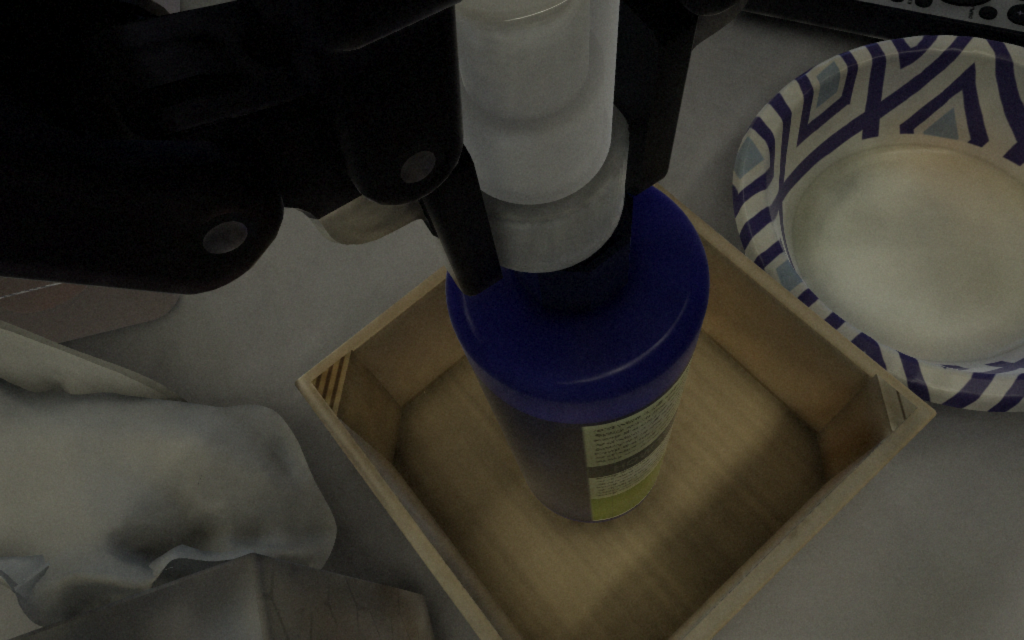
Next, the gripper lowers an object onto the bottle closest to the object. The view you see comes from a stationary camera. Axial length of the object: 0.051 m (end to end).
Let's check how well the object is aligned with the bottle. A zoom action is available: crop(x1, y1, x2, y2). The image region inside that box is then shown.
crop(270, 0, 710, 440)
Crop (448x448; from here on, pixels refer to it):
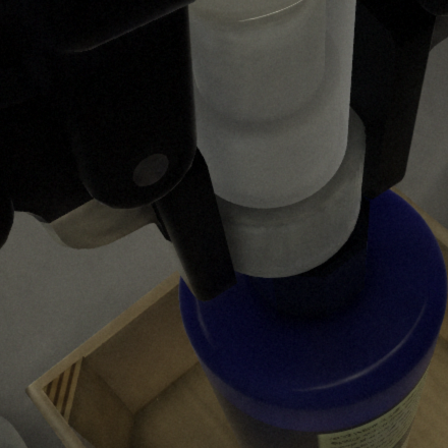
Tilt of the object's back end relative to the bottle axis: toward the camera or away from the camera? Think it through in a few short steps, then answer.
Bottom at [273, 199]
30 mm back along its center line: [260, 76]
If it were straight, that would be at [252, 59]
The difference has a component of 17.1 px toward the camera
At about 6.12 px/mm, that's 17.1 / 6.12 = 2.8 mm
Its back end leans asin(2.8 / 30) = 5° that way, so its bottom points away from the camera
Answer: toward
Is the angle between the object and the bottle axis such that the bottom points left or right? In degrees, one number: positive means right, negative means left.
-1
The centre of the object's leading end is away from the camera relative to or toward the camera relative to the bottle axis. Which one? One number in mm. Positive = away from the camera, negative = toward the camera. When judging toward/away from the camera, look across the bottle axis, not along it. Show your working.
Bottom at [273, 199], bottle at [304, 220]
Gap along the axis ≈ 3.5 mm
Pushed straight on, it lands at [275, 211]
Its miss has a component of 13.4 px away from the camera
Scale that way ≈ 5.12 px/mm
Offset = 13.4 / 5.12 = 2.6 mm
Answer: +2.6
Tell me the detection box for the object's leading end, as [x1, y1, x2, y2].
[188, 125, 360, 278]
